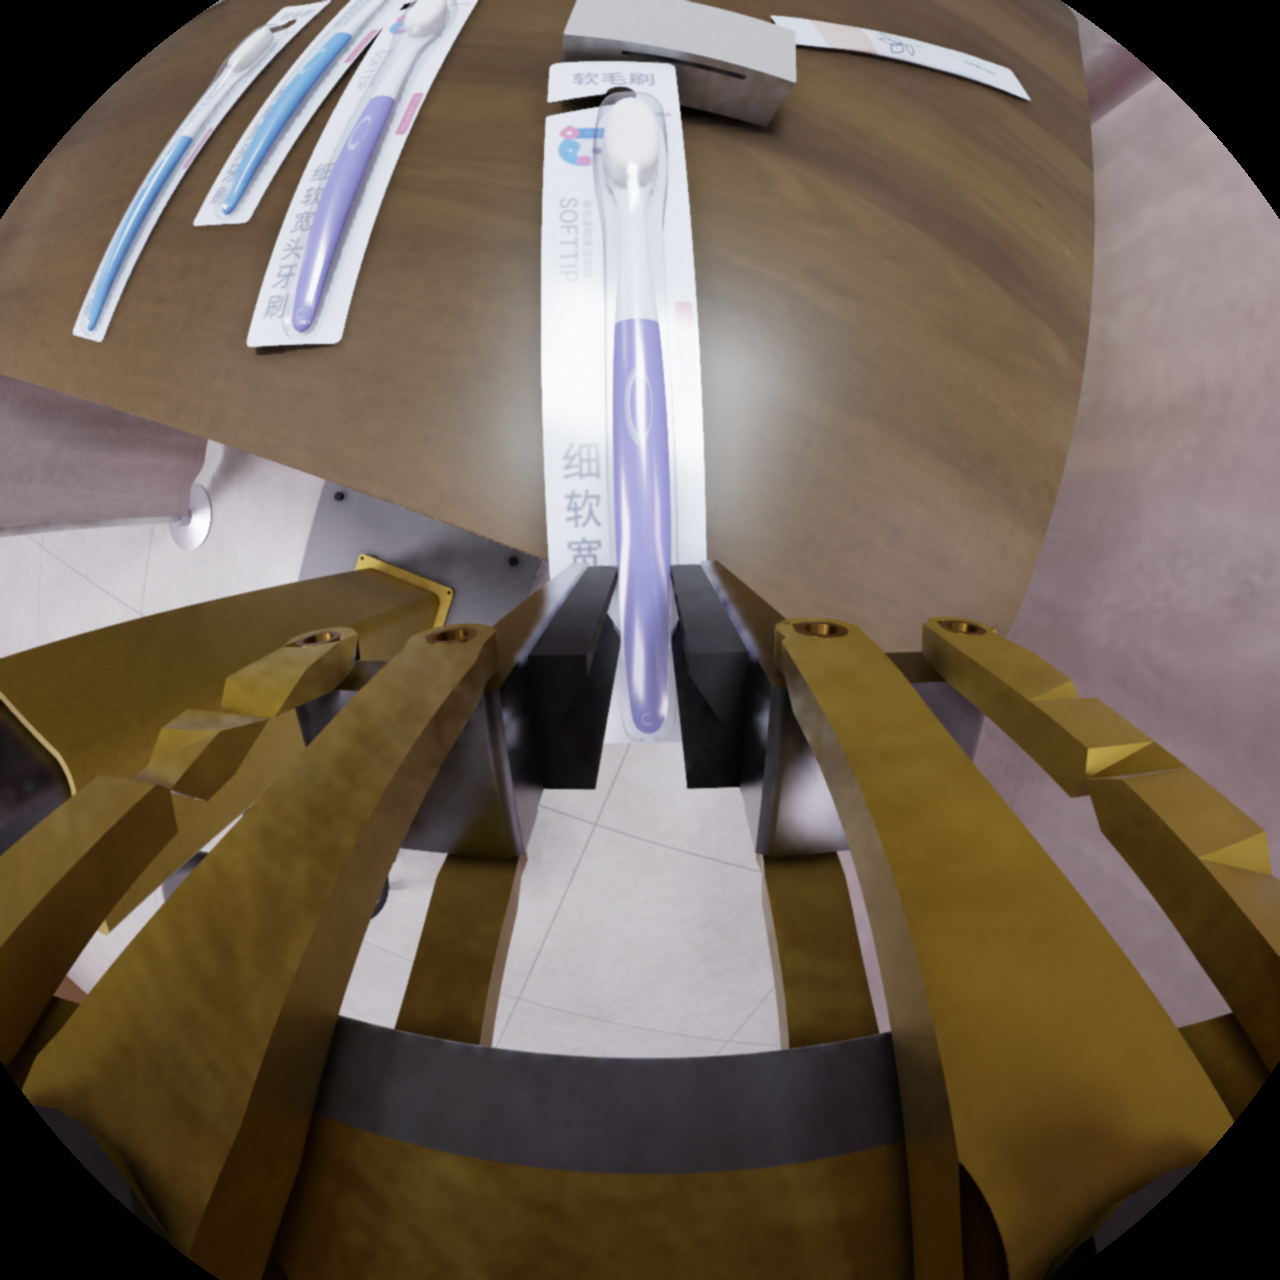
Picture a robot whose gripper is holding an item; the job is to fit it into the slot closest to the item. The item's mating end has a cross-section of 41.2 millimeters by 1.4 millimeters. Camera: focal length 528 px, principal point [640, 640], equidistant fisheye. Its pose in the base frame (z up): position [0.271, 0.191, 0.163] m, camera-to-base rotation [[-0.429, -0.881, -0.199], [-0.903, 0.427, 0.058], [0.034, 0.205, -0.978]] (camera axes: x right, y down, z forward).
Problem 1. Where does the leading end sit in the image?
[612, 61]
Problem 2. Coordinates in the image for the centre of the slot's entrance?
[684, 62]
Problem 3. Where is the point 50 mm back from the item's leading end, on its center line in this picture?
[615, 158]
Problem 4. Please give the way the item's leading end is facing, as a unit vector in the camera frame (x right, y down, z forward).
[-0.04, -0.97, -0.23]
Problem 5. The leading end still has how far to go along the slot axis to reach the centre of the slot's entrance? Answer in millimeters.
3.7 mm
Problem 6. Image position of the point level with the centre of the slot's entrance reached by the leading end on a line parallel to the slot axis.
[613, 56]
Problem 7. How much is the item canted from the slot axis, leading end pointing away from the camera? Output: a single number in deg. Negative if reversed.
-1
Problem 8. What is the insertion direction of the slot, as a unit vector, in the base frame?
[0.85, -0.53, 0.00]
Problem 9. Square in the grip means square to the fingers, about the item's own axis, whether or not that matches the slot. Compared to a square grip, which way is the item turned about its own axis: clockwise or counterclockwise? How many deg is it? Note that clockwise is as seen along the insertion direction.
clockwise, 6°
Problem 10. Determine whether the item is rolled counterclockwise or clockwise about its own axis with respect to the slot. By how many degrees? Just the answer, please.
counterclockwise, 4°
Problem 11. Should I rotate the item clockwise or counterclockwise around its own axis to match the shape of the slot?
clockwise
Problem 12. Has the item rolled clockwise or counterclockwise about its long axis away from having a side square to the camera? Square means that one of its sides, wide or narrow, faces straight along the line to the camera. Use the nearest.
clockwise
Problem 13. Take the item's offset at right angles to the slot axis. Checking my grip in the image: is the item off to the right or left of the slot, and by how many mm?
Left, 23.5 mm
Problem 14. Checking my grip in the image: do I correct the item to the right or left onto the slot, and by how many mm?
Right, 23.5 mm
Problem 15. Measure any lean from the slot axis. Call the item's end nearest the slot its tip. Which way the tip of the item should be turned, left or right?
It should be turned to the right.
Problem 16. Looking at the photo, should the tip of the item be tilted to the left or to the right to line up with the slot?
To the right.
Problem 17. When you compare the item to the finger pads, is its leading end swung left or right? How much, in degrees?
left, 1°
